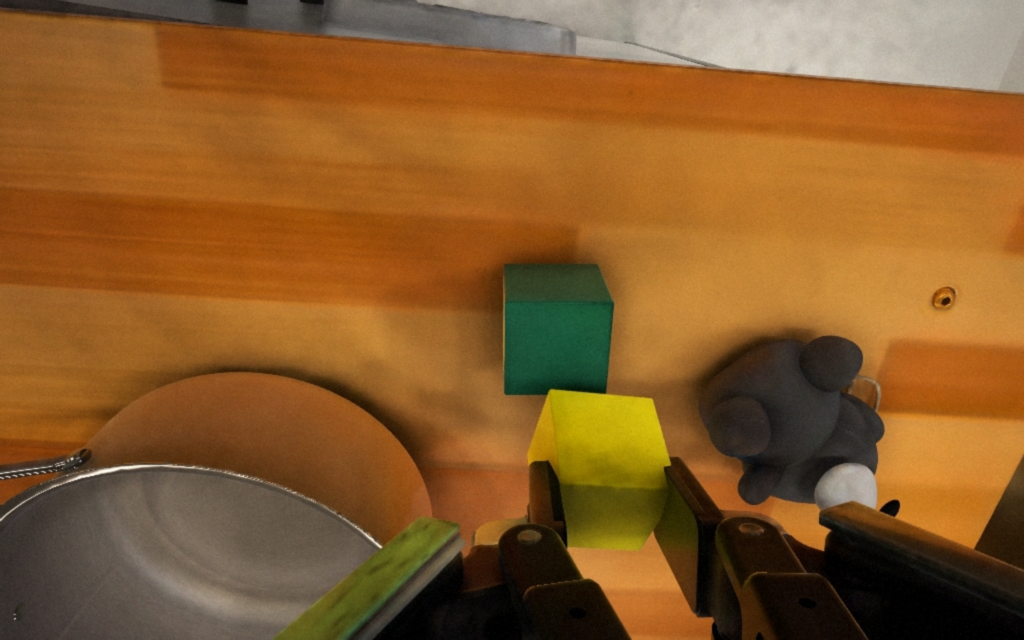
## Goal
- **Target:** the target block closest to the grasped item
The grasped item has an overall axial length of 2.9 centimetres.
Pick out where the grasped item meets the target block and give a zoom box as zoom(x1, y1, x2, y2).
zoom(450, 250, 760, 560)
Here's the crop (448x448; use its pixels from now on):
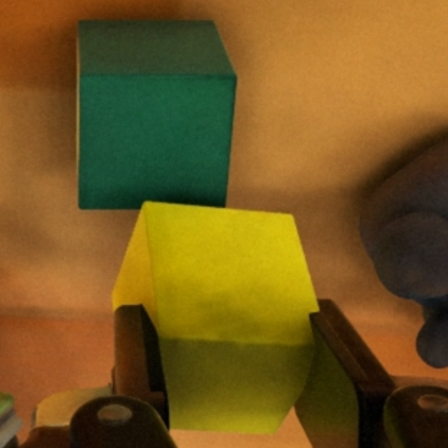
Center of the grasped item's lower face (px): (198, 254)
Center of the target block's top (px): (155, 145)
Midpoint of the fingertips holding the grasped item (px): (221, 344)
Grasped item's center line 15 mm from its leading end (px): (210, 319)
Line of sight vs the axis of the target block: 29 degrees
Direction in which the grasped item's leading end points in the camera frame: [-0.05, -0.67, 0.74]
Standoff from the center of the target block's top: 5.8 mm
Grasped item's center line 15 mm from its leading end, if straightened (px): (209, 303)
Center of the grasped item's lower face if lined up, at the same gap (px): (158, 160)
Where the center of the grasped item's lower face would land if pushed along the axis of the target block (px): (194, 237)

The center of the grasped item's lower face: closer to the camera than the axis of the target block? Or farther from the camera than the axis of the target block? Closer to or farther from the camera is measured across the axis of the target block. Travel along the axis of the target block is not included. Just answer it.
Farther

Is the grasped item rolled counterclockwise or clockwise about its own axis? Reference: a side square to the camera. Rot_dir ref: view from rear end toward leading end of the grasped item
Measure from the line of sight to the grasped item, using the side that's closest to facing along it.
Clockwise

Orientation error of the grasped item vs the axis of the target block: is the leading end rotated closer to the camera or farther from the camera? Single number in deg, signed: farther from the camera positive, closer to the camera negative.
-16

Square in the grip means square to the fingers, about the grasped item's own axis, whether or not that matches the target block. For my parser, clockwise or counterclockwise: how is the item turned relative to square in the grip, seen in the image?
clockwise

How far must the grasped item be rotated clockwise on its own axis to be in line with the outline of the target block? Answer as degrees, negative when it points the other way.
-10

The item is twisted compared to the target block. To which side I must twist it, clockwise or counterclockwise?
Counterclockwise
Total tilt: 16 degrees
